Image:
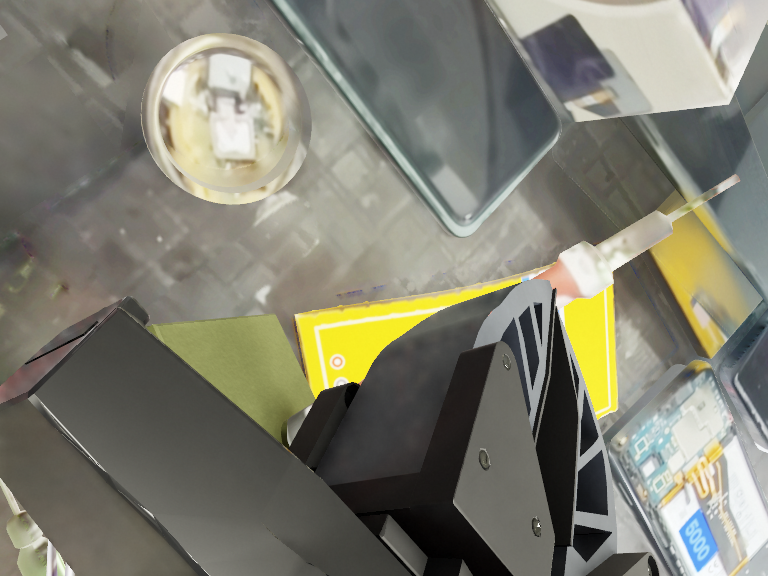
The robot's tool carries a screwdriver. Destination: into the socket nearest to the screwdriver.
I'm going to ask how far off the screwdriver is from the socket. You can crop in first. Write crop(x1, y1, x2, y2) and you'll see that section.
crop(220, 400, 340, 520)
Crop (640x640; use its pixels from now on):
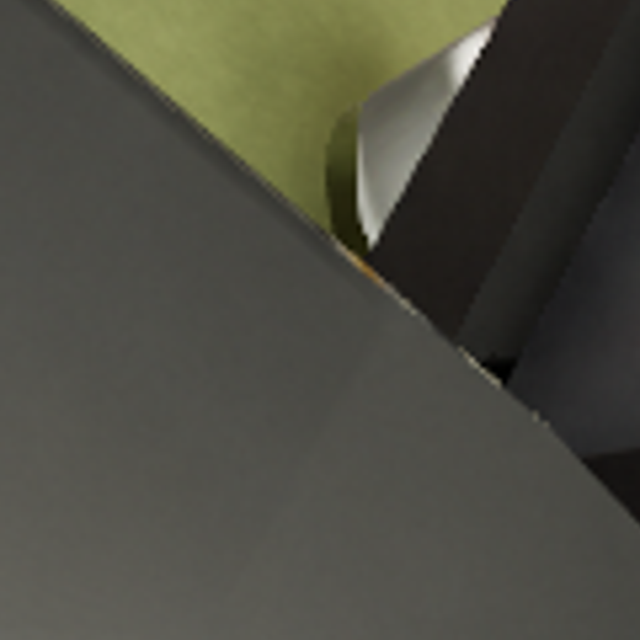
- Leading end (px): [402, 241]
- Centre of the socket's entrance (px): [424, 235]
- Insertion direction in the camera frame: [-0.81, 0.48, 0.33]
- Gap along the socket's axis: 0.8 mm
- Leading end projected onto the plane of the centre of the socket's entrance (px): [391, 247]

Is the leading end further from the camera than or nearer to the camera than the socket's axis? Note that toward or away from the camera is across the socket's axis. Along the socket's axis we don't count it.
Nearer

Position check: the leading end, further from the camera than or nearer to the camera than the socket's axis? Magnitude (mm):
Nearer, 3.4 mm

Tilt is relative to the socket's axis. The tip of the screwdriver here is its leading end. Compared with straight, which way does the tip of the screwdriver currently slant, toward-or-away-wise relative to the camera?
Toward the camera

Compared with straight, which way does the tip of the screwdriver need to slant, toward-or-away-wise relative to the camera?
Away from the camera

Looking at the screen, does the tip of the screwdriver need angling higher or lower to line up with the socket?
Higher

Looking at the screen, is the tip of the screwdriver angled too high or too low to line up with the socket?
Too low
